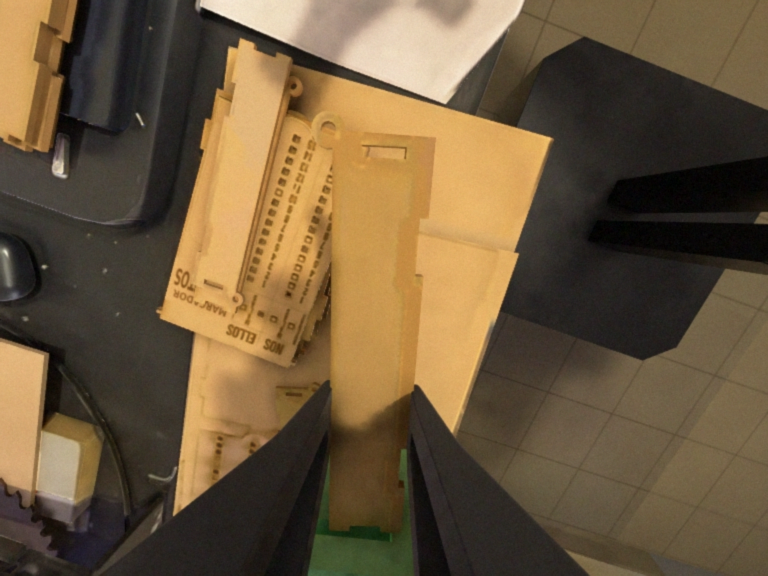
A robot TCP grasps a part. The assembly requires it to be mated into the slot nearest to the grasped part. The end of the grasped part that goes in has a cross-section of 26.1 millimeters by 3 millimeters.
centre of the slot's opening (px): [352, 529]
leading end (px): [364, 527]
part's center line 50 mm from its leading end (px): [370, 407]
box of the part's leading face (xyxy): [329, 522, 400, 533]
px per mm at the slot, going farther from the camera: 2.8
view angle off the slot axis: 38 deg
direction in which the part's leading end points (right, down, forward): [-0.05, 0.97, 0.25]
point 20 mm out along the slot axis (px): [354, 484]
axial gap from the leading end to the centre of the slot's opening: 1.5 mm
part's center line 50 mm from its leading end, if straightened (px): [371, 405]
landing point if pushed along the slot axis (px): [364, 530]

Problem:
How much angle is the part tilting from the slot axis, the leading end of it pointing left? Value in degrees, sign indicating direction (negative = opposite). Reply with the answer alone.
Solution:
0

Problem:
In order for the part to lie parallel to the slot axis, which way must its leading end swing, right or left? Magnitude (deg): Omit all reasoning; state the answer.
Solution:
0 deg

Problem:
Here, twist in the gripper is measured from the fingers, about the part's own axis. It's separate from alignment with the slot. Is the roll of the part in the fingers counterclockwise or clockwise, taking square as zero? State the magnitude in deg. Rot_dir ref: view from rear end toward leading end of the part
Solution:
0 deg

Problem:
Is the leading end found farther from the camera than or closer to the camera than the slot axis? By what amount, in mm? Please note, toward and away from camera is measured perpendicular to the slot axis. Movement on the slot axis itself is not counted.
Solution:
closer, 0.3 mm

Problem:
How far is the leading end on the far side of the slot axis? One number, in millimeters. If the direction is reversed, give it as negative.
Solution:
-0.3

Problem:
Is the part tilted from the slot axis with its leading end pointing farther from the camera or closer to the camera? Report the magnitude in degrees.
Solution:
farther, 1 deg

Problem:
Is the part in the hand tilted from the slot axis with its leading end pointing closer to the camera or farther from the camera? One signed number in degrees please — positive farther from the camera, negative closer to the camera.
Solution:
1

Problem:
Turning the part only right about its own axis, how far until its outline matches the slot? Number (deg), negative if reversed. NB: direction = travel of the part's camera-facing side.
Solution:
-3

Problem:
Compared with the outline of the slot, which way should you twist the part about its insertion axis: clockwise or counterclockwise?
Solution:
Twist it clockwise.

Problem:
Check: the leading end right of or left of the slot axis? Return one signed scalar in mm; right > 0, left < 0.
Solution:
4.6
